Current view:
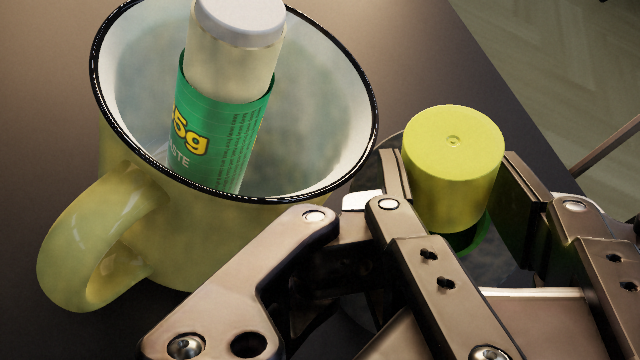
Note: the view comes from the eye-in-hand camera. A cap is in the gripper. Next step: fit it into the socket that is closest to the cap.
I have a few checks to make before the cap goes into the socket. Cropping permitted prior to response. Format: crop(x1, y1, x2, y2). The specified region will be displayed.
crop(350, 130, 520, 300)
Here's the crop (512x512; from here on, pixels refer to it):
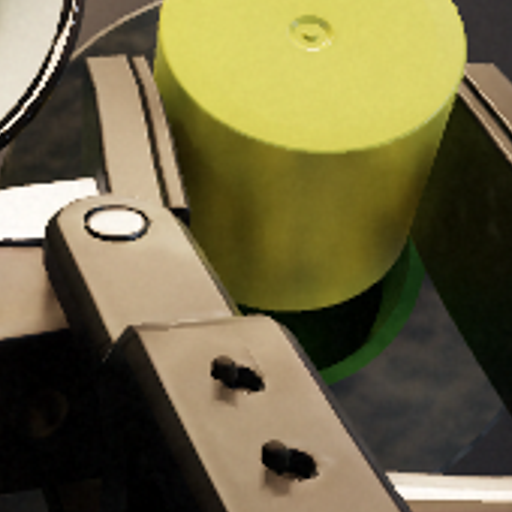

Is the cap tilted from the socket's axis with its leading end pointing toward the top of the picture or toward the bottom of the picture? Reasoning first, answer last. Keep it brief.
Leading end at (274, 196)
20 mm back along its center line: (298, 88)
If it were straight, that would be at (296, 147)
The difference has a component of 62.6 px toward the top of the picture
At about 9.33 px/mm, that's 62.6 / 9.33 = 6.7 mm
Its tail end leans asin(6.7 / 20) = 20° that way, so its leading end points toward the bottom of the picture
Answer: Down

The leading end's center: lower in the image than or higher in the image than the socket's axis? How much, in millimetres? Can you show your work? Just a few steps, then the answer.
Leading end at (274, 196), socket at (265, 238)
Gap along the axis ≈ 10.7 mm
Pushed straight in, it lands at (264, 219)
Its miss has a component of 19.1 px toward the top of the picture
Scale that way ≈ 8.12 px/mm
Offset = 19.1 / 8.12 = 2.4 mm
Answer: Higher, 2.4 mm

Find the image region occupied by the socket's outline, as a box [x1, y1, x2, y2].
[124, 104, 410, 378]

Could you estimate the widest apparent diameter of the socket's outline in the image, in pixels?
288 px

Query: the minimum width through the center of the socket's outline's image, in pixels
270 px

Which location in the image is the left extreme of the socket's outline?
(124, 241)

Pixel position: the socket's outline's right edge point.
(410, 234)

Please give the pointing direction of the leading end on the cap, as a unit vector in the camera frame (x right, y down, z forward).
[0.06, 0.58, 0.81]

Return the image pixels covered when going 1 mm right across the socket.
8.5
